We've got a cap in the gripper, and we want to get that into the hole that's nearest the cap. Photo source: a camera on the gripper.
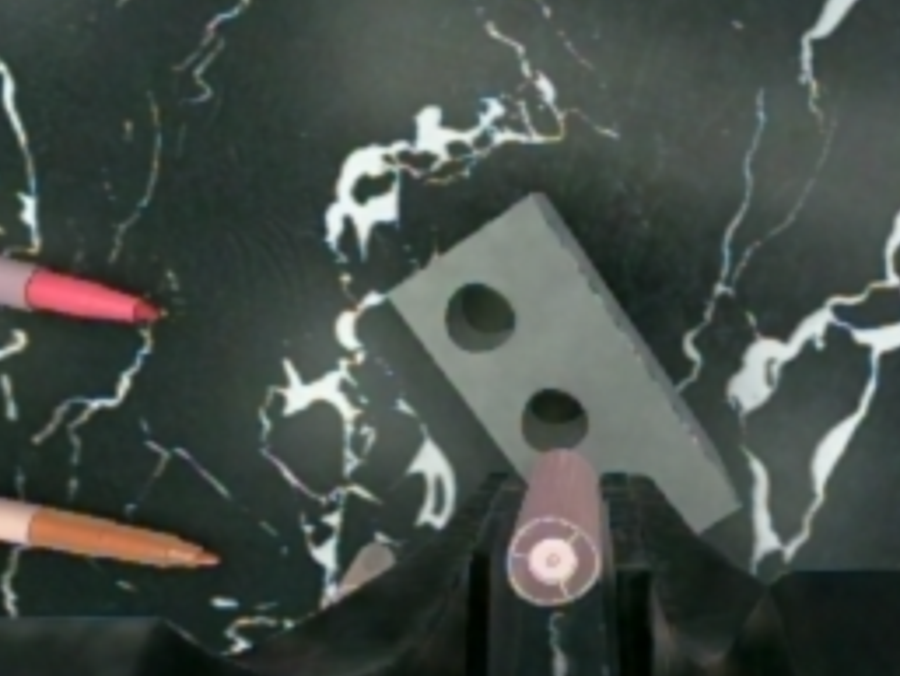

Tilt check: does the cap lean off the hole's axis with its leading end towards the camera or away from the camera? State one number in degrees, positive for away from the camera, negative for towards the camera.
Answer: 4
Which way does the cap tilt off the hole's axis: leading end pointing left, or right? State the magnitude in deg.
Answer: right, 1°
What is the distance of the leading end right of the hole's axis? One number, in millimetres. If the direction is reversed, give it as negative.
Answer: 3
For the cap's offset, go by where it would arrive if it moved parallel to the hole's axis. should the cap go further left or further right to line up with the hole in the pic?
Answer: further left
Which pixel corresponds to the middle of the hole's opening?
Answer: (553, 422)
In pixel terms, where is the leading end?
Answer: (563, 481)
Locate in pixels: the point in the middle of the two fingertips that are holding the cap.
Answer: (560, 460)
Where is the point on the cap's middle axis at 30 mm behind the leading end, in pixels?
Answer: (555, 540)
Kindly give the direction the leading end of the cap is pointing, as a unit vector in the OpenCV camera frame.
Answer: [-0.05, -0.17, 0.98]
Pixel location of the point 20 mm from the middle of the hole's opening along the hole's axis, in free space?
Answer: (548, 451)
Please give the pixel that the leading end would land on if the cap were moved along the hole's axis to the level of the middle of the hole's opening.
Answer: (568, 435)
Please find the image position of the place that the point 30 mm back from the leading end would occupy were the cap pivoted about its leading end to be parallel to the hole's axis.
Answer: (555, 552)
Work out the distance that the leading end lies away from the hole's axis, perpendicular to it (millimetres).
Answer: 4 mm
